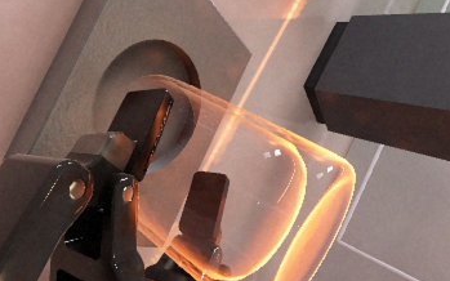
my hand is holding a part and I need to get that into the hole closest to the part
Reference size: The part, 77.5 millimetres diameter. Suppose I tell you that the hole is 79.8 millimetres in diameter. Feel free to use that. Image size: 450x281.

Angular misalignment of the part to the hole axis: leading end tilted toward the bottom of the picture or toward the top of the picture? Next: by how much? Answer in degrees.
up, 4°
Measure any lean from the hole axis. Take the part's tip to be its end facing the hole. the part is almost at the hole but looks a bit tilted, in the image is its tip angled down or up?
its tip is angled up.
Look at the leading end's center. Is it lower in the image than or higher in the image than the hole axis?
lower
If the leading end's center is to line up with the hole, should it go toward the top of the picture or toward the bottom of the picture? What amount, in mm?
up, 17.8 mm
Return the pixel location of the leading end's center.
x=147, y=141
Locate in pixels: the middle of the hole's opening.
x=154, y=111
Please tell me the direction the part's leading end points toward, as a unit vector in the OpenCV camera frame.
[-0.62, -0.34, 0.71]
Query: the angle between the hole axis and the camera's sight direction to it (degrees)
41°
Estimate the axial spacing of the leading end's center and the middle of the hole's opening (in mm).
3.3 mm
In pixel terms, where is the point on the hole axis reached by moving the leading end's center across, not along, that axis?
x=158, y=112
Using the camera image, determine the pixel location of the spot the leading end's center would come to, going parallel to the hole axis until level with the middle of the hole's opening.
x=144, y=139
